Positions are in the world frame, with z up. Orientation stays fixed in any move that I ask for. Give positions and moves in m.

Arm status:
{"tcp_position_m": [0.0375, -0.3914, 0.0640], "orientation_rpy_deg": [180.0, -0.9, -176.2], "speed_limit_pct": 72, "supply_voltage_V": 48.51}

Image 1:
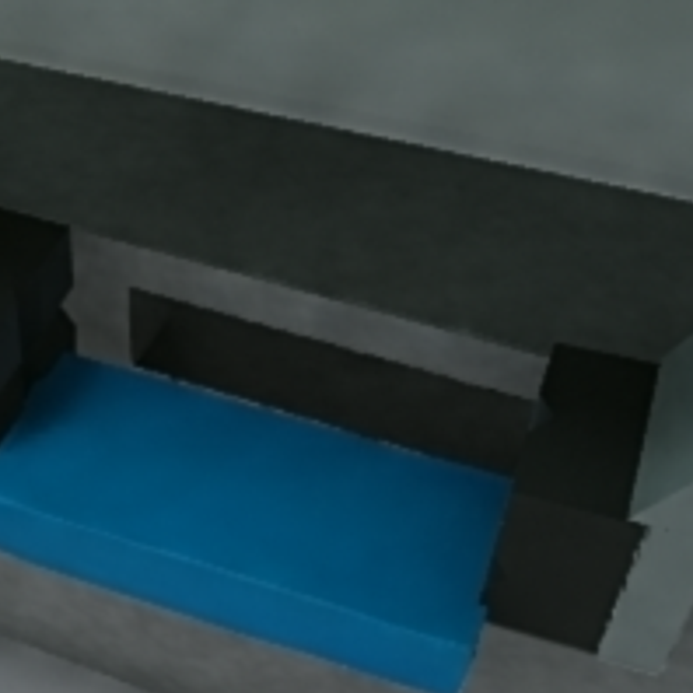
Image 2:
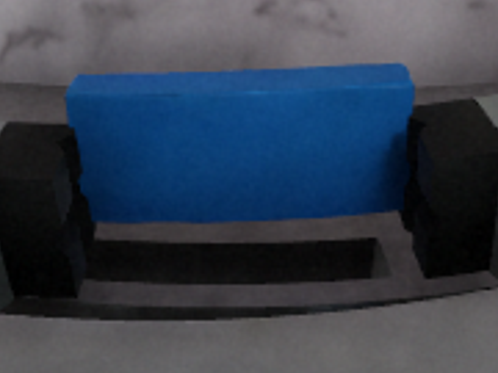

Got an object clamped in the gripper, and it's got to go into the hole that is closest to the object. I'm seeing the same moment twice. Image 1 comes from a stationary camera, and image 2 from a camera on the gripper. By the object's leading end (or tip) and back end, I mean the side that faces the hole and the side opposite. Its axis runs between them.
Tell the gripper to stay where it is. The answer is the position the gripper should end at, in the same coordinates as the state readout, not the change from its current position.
[0.0375, -0.3914, 0.0640]
